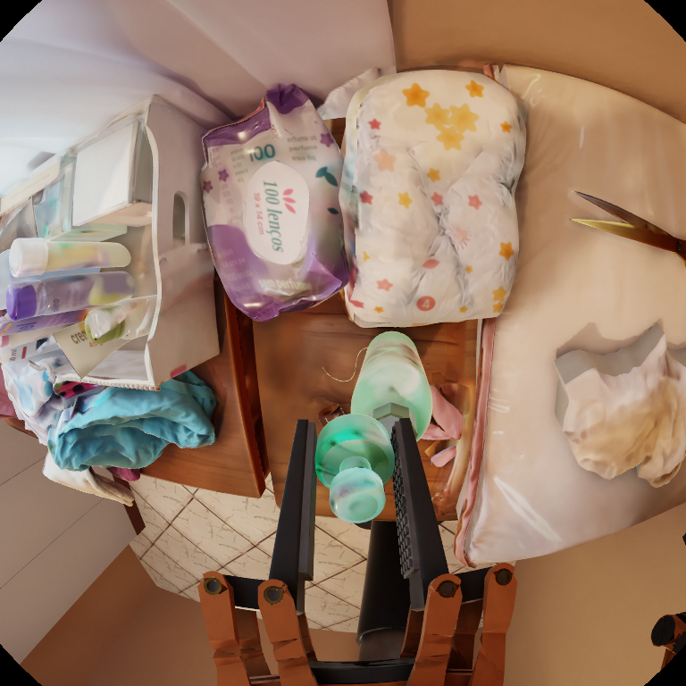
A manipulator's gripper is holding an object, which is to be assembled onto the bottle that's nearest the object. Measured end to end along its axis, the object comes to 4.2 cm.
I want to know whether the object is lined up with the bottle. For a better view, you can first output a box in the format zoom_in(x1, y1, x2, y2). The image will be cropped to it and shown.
zoom_in(270, 350, 460, 540)
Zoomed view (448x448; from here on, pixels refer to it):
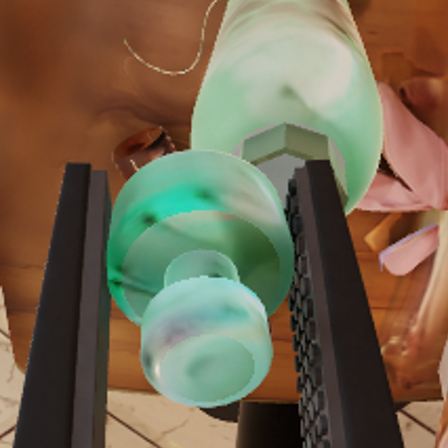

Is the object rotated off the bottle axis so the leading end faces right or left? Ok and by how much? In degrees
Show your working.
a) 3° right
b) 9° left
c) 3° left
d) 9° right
Leading end at (197, 225)
30 mm back along its center line: (204, 320)
If it were straight, that would be at (174, 319)
The difference has a component of 29.2 px right
At about 6.31 px/mm, that's 29.2 / 6.31 = 4.6 mm
Its tail end leans asin(4.6 / 30) = 9° that way, so its leading end points left
=> b

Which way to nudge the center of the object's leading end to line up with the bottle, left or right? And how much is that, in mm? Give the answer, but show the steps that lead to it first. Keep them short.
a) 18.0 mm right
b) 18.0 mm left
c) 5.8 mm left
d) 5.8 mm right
Leading end at (197, 225), bottle at (286, 202)
Gap along the axis ≈ 26.3 mm
Pushed straight on, it lands at (211, 166)
Its miss has a component of 79.2 px left
Scale that way ≈ 4.4 px/mm
Offset = 79.2 / 4.4 = 18.0 mm
=> a

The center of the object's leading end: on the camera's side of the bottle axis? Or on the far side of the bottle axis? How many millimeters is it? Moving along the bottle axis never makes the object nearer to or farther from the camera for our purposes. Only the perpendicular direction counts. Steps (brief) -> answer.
Leading end at (197, 225), bottle at (286, 202)
Gap along the axis ≈ 26.3 mm
Pushed straight on, it lands at (211, 166)
Its miss has a component of 28.1 px towards the camera
Scale that way ≈ 3.85 px/mm
Offset = 28.1 / 3.85 = 7.3 mm
=> camera's side, 7.3 mm

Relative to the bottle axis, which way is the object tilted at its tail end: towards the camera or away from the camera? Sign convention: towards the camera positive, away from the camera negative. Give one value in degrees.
1
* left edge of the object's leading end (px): (110, 220)
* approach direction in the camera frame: [0.15, -0.21, 0.97]
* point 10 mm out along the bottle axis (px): (286, 224)
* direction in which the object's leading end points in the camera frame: [-0.01, -0.21, 0.98]
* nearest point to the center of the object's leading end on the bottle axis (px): (285, 266)
